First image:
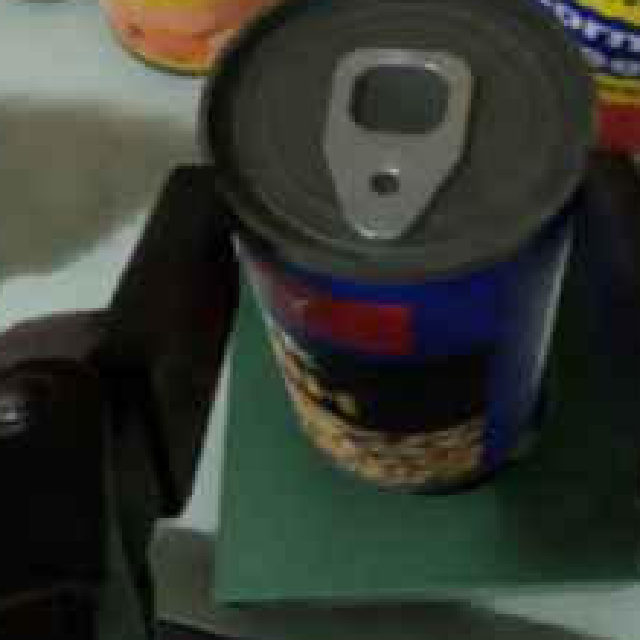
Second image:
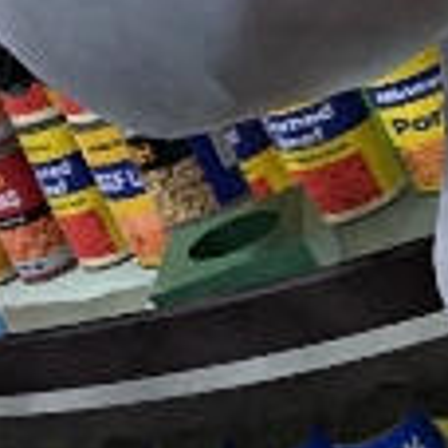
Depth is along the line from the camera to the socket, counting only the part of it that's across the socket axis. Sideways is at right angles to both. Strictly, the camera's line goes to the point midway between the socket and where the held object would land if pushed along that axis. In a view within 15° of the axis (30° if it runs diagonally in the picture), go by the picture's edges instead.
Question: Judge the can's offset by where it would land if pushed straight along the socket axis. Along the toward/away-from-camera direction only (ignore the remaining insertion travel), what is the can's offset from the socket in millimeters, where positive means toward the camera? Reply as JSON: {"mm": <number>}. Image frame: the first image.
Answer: {"mm": 3.7}

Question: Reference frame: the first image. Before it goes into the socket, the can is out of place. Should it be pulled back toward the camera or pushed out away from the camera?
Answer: Pushed out

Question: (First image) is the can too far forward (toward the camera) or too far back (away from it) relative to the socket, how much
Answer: too far forward, 3.7 mm

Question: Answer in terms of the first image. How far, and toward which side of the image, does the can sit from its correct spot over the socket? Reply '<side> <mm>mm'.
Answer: left 4.1mm

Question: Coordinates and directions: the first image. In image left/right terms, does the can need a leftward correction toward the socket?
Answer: No

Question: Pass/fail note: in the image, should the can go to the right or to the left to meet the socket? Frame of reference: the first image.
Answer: To the right

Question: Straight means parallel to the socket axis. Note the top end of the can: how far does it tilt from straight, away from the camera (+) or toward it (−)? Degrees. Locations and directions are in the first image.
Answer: 8°
